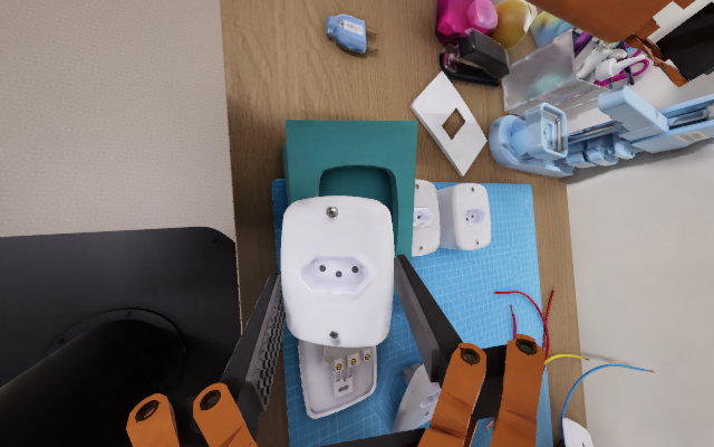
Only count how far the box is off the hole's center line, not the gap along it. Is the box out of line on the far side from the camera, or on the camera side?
On the far side from the camera, 21.8 mm.

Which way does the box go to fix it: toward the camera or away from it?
Toward the camera, 21.8 mm.

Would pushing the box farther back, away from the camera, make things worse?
Yes

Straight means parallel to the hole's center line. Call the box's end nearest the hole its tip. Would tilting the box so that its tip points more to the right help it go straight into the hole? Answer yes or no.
no

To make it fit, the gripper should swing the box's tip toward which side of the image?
Left

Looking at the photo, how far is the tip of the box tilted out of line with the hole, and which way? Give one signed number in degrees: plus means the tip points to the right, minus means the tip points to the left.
12°

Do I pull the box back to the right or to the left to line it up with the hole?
right

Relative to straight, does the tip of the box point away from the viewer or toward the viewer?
away

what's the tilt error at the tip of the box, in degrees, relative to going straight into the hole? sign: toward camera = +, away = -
-10°

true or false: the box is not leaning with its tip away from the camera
false
